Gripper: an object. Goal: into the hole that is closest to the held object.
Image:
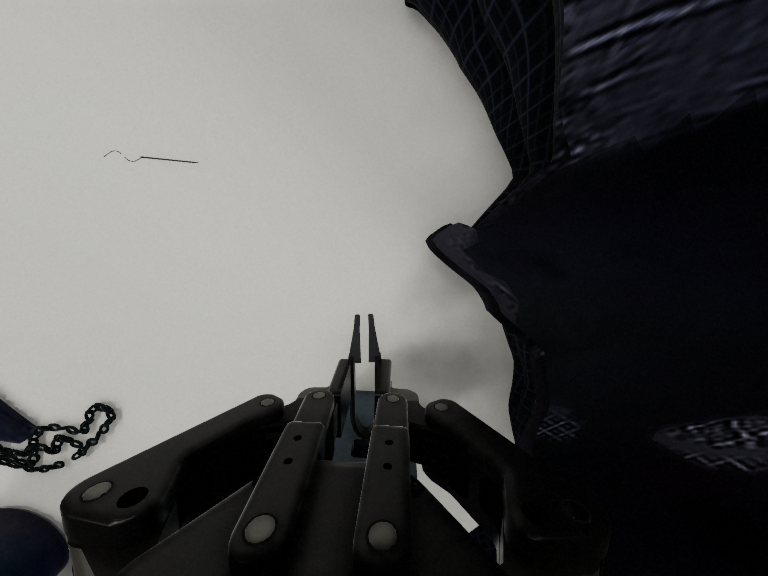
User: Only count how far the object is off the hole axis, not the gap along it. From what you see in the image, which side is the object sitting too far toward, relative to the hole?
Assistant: The left

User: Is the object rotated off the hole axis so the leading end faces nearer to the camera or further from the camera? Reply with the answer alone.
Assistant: Further

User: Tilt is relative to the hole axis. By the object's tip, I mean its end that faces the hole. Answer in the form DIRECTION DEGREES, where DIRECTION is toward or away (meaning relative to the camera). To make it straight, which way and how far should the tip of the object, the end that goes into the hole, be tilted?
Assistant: toward 4

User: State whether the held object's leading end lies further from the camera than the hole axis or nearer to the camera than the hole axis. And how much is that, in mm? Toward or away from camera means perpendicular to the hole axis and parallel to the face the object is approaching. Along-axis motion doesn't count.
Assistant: Further, 7.5 mm

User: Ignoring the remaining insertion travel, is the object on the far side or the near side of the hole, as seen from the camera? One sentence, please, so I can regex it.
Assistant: It is on the far side.

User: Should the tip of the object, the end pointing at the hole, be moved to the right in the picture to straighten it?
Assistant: No

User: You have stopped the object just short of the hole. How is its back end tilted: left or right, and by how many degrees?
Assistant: Left, 2°

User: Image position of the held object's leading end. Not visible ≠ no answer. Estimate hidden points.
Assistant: (365, 435)

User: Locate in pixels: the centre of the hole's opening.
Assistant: (371, 448)

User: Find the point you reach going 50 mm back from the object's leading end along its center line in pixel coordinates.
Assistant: (364, 361)

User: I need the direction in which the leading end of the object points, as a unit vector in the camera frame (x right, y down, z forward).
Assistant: [-0.01, 0.95, 0.32]

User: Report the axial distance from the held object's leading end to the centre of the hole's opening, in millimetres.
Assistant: 2.6 mm

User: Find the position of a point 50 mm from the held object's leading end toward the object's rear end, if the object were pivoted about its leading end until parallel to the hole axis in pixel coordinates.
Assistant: (367, 357)
